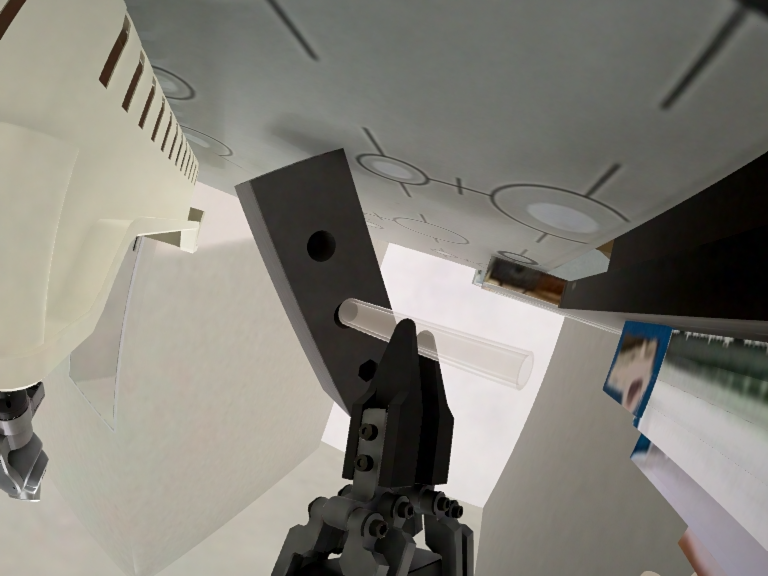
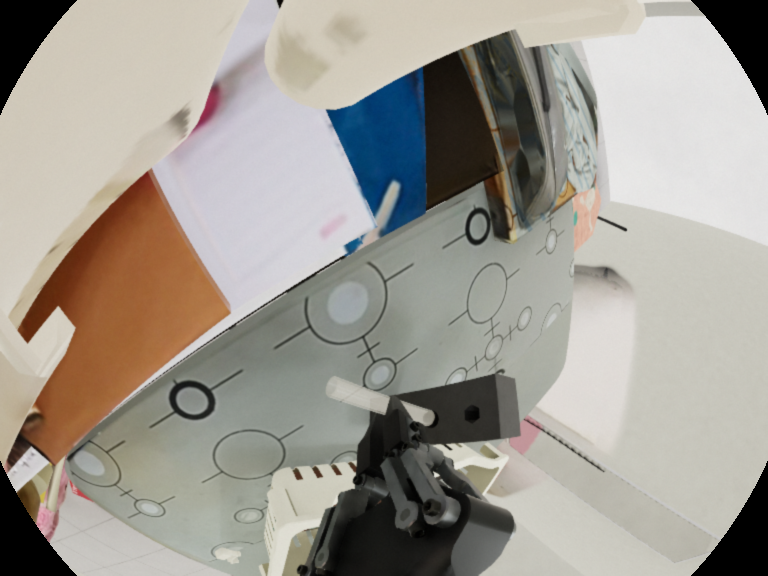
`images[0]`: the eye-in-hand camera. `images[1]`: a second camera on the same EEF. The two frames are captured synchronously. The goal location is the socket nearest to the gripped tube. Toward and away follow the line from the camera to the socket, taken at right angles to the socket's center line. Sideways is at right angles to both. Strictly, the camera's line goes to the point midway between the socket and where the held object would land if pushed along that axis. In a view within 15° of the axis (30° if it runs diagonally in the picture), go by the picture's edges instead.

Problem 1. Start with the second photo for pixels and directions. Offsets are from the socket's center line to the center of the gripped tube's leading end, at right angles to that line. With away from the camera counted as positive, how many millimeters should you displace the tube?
-2 mm
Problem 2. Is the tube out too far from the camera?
Yes
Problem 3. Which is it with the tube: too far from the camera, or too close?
Too far from the camera, 2 mm.
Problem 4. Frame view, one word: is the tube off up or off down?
up
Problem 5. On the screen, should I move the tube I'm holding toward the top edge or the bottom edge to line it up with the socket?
bottom
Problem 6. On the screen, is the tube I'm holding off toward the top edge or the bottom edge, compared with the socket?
top
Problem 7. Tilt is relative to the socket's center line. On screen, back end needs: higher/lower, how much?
Lower, 8°
